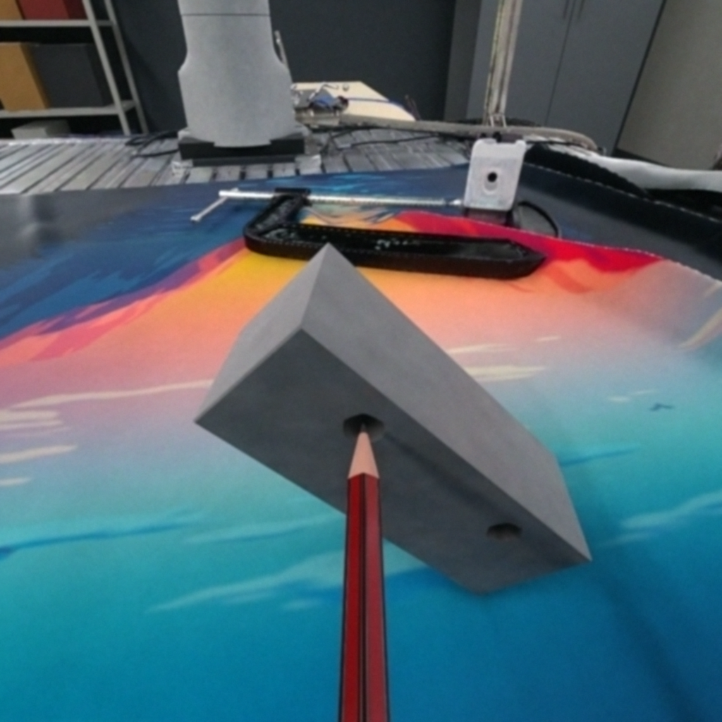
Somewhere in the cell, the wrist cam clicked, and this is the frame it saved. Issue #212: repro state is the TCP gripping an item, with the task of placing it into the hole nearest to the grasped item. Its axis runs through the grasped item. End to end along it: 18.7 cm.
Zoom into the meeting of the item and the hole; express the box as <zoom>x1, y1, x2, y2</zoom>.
<zoom>290, 370, 470, 550</zoom>
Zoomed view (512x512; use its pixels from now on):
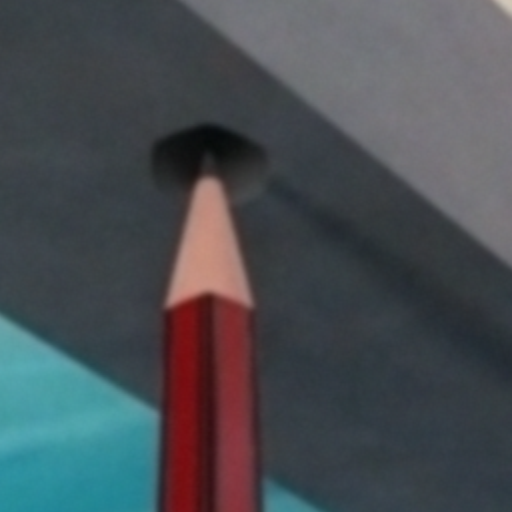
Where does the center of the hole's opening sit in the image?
[209, 168]
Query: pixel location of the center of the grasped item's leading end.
[209, 153]
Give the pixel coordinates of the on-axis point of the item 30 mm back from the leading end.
[209, 460]
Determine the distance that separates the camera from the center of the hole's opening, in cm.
10.8 cm
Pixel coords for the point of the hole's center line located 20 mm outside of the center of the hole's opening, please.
[190, 365]
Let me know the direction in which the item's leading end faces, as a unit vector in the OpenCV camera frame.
[0.00, -0.53, 0.85]
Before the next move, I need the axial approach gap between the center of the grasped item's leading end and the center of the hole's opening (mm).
2.1 mm
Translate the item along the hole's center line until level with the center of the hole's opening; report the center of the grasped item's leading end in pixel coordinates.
[210, 136]
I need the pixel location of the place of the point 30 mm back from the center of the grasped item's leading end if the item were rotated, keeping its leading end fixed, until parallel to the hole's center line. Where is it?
[175, 488]
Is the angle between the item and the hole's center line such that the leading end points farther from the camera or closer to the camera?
farther
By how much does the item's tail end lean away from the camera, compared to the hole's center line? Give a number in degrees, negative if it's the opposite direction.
-7
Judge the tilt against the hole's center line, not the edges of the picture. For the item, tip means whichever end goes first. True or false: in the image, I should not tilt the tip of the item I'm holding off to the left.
True
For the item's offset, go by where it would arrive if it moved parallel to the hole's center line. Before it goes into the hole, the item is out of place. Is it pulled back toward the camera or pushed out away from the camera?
Pulled back
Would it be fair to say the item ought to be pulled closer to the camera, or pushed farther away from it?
pushed
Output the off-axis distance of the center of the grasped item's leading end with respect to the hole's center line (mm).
4.1 mm
